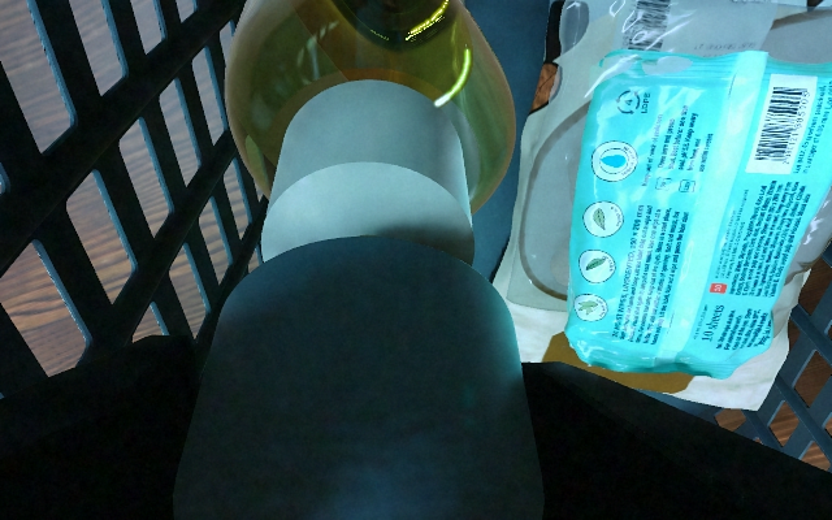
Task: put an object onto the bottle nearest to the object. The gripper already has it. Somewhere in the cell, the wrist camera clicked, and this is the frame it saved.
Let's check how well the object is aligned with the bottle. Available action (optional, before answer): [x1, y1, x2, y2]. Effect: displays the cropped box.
[150, 20, 650, 520]
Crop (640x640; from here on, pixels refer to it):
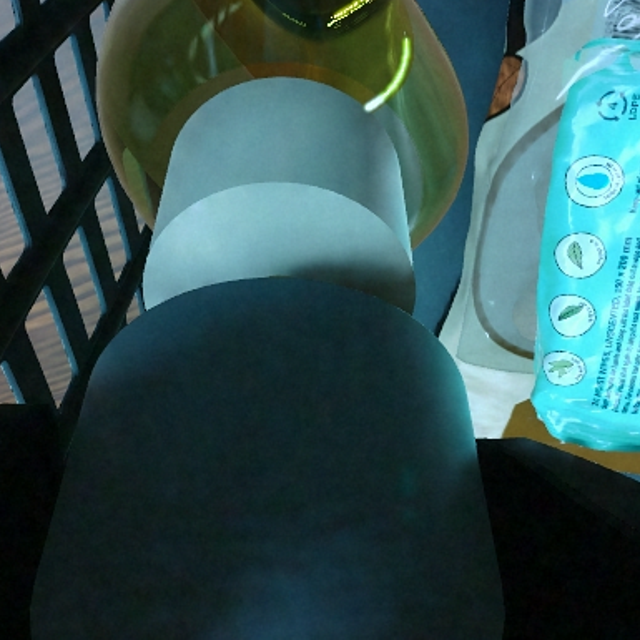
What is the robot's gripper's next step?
Move the object 3.1 mm nearer to the camera. Then guide it straight on.
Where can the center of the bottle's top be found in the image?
(281, 306)
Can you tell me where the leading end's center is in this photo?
(279, 423)
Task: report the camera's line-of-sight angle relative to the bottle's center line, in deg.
39°
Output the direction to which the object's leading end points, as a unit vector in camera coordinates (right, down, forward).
[-0.03, -0.64, 0.76]
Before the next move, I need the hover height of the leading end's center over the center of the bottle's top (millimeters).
13.0 mm
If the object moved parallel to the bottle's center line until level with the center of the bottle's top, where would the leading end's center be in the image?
(282, 329)
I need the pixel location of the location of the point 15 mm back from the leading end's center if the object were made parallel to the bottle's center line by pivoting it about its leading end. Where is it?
(275, 572)
